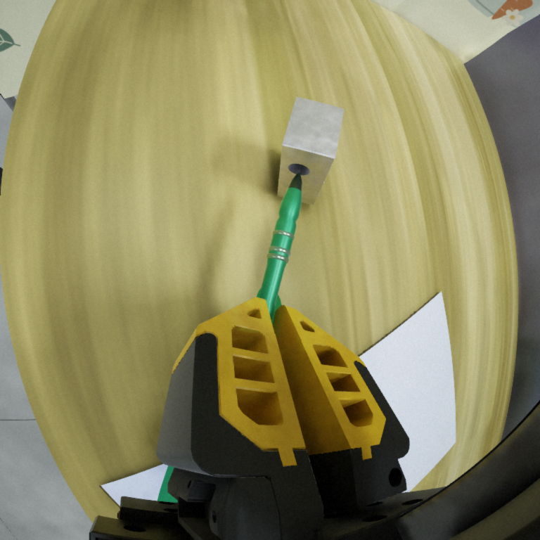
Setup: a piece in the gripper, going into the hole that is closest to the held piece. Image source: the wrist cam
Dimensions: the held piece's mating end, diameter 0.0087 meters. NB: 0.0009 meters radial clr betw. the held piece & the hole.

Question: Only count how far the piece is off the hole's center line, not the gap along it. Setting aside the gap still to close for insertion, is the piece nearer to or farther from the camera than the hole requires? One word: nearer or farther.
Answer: nearer
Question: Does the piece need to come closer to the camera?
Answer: No.
